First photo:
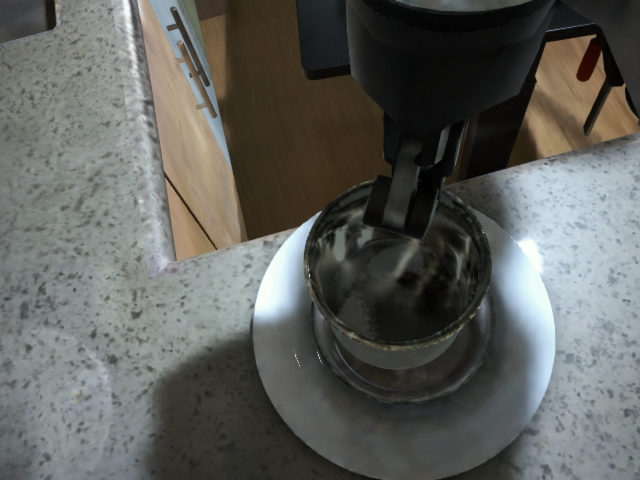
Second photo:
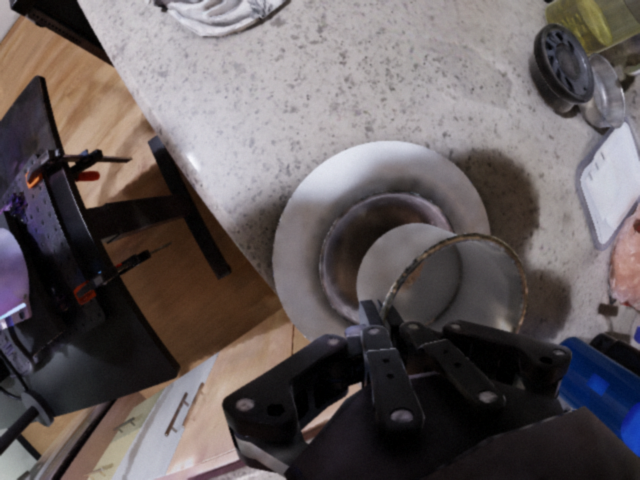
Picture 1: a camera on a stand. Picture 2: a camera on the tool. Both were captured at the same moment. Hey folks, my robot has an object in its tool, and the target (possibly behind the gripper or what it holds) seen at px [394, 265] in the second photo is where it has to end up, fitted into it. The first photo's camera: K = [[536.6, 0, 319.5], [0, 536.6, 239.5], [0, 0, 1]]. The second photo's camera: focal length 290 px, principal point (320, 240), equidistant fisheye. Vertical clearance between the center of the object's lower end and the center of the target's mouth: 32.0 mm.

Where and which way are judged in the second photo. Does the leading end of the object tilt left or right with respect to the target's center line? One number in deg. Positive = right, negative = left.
-1
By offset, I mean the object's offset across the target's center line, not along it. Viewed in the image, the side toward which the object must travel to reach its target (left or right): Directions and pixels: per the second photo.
Left
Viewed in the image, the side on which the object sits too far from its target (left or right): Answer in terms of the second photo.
Right
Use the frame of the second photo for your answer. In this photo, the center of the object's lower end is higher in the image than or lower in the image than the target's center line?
Lower
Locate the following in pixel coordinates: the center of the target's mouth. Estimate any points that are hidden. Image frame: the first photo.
(401, 310)
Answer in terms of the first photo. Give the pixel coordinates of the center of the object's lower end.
(394, 301)
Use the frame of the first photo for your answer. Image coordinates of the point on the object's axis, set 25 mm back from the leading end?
(394, 289)
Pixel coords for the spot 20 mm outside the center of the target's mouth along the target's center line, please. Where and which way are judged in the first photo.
(401, 301)
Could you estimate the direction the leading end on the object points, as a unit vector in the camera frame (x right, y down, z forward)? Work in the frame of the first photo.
[0.12, 0.41, 0.91]
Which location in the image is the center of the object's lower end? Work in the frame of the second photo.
(412, 280)
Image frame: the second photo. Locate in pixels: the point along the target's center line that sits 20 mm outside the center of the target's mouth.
(401, 272)
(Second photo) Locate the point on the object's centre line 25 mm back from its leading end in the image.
(424, 291)
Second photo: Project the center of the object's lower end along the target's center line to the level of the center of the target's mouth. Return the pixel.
(399, 269)
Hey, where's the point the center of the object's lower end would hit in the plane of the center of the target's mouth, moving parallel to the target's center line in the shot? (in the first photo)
(393, 315)
